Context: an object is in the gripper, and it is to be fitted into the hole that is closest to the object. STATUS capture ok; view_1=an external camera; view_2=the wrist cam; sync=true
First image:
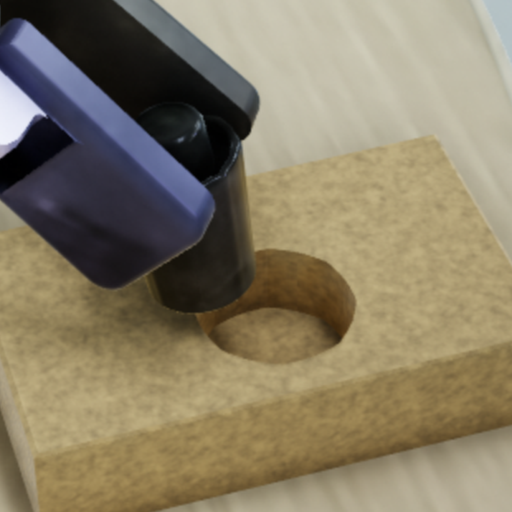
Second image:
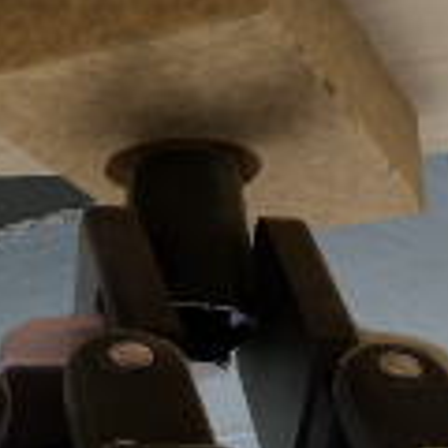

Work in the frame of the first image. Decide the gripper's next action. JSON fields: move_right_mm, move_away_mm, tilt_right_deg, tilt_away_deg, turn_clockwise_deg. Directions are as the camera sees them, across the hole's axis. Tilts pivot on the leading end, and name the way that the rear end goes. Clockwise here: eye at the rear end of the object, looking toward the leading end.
{"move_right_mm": 10.3, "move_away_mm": -0.9, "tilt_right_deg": 9, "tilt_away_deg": -2, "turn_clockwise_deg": 0}
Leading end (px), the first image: (202, 276)
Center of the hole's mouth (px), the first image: (274, 305)
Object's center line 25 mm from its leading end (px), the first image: (170, 142)
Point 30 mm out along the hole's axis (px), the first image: (276, 148)
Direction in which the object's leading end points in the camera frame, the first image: [0.22, 0.72, 0.66]
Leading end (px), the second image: (182, 175)
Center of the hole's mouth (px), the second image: (182, 169)
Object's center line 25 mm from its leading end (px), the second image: (190, 344)
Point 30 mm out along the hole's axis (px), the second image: (188, 372)
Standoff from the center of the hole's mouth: 5 mm
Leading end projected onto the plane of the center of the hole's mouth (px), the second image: (181, 141)
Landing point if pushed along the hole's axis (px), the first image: (202, 301)

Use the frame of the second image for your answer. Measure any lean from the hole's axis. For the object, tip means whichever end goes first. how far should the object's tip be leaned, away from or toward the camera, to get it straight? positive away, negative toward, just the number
-9°

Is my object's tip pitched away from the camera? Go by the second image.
Yes.
